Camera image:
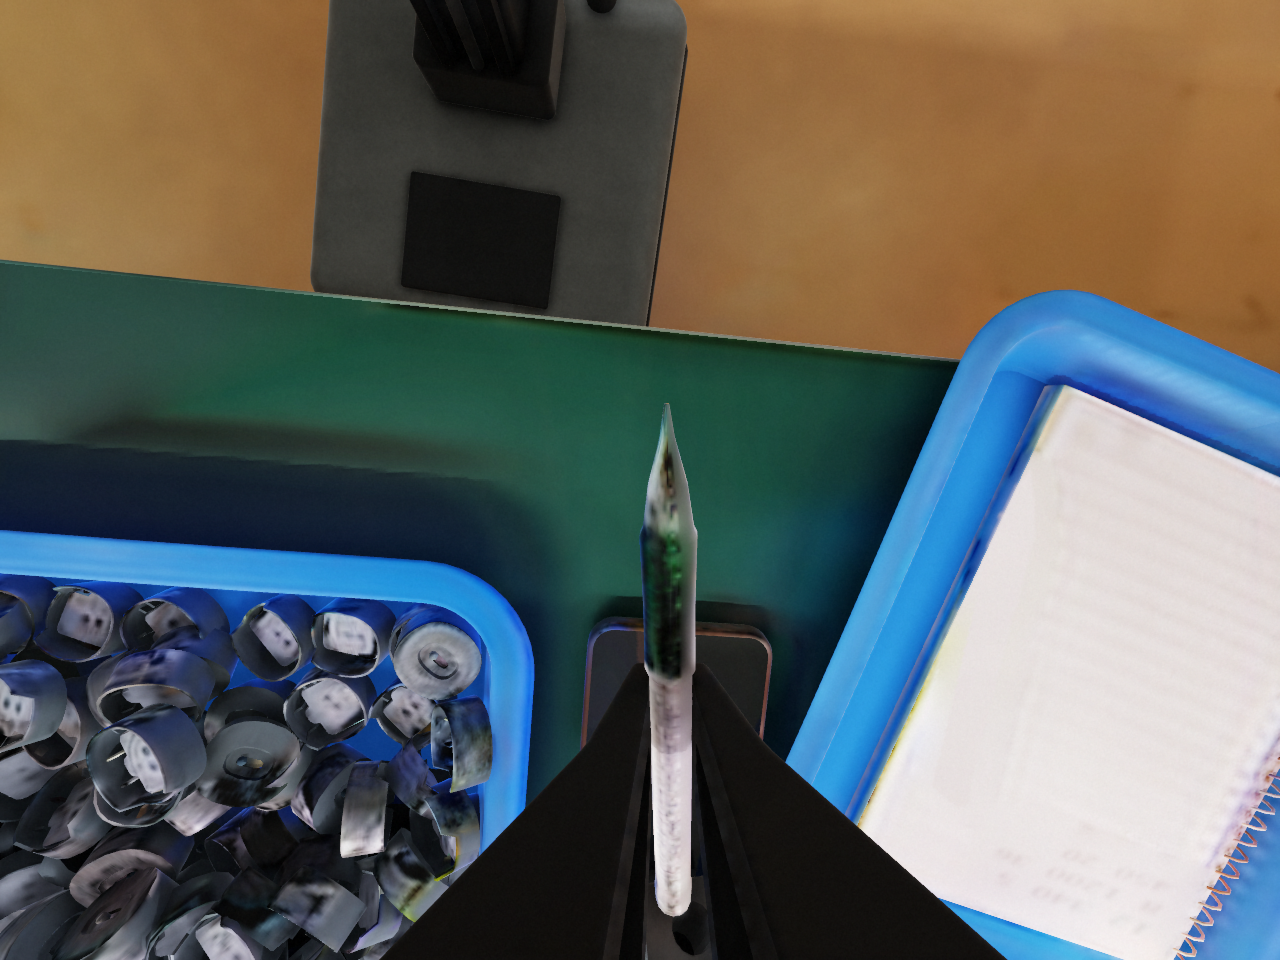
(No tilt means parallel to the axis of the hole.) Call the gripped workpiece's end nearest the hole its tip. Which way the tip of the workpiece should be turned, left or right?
It should be turned to the left.
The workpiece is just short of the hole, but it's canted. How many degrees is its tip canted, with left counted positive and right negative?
-7°
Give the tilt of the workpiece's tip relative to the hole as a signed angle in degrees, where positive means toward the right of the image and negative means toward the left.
+7°
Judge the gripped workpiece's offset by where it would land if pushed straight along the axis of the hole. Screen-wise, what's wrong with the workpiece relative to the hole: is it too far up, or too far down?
It's too far up on the screen.
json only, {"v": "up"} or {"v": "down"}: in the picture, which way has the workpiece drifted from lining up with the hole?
{"v": "up"}
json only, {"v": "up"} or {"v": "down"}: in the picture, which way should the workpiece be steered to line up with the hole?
{"v": "down"}
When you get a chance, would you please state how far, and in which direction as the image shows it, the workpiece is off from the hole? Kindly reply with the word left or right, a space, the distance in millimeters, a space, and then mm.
left 6 mm
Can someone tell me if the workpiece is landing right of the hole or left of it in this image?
It's landing left of it.
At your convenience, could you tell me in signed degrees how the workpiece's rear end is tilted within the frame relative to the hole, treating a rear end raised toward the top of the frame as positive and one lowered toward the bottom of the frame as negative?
+12°
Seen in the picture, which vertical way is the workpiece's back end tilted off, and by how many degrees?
Up, 12°
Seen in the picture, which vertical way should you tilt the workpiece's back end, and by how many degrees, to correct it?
Down, 12°
